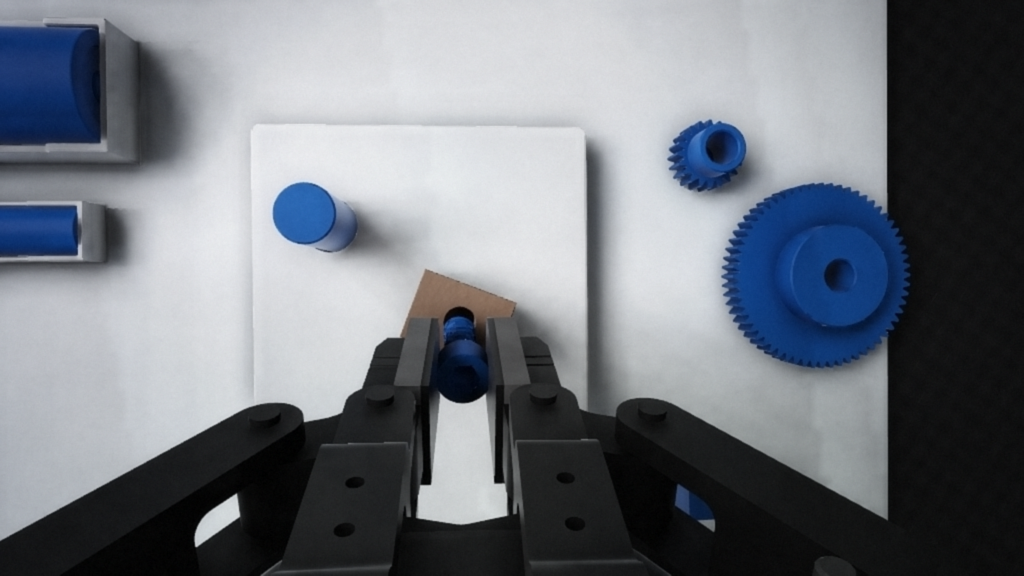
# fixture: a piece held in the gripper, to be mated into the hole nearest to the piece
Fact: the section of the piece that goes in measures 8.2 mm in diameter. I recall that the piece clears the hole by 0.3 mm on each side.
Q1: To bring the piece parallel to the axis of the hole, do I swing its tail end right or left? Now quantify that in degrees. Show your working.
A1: Leading end at (459, 329)
20 mm back along its center line: (462, 363)
If it were straight, that would be at (459, 336)
The difference has a component of 2.6 px right
At about 4.22 px/mm, that's 2.6 / 4.22 = 0.6 mm
Its tail end leans asin(0.6 / 20) = 2° that way, so its leading end points left
Answer: Left, 2°
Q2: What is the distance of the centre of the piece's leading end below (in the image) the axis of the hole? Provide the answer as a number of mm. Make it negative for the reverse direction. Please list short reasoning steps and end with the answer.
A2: Leading end at (459, 329), hole at (459, 322)
Gap along the axis ≈ 3.8 mm
Pushed straight in, it lands at (459, 328)
Its miss has a component of 6.1 px down in the image
Scale that way ≈ 3.66 px/mm
Offset = 6.1 / 3.66 = 1.7 mm
Answer: 1.7
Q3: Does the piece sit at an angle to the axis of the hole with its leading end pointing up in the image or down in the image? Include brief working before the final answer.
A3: Leading end at (459, 329)
20 mm back along its center line: (462, 363)
If it were straight, that would be at (459, 336)
The difference has a component of 27.7 px down in the image
At about 4.2 px/mm, that's 27.7 / 4.2 = 6.6 mm
Its tail end leans asin(6.6 / 20) = 19° that way, so its leading end points up in the image
Answer: Up
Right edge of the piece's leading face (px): (474, 329)
